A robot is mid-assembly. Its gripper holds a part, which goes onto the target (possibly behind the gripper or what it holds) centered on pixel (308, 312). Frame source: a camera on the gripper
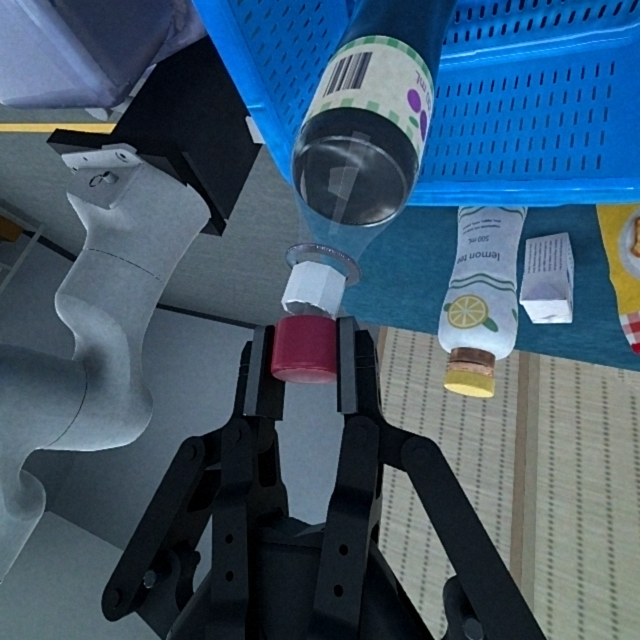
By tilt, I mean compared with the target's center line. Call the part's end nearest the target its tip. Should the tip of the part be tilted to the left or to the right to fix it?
The tip should be tilted to the right.
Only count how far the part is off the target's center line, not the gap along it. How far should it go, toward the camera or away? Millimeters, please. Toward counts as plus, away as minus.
+6.5 mm
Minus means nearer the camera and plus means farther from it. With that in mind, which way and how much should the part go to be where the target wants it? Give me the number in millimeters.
-6.5 mm
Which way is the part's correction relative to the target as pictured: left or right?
Left
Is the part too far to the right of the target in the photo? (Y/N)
Y
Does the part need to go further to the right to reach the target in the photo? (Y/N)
N
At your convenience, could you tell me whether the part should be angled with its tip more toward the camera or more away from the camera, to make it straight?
Toward
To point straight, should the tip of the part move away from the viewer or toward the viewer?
toward
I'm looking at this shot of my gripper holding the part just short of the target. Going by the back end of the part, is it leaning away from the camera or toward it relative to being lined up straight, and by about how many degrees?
Toward the camera, 7.9°
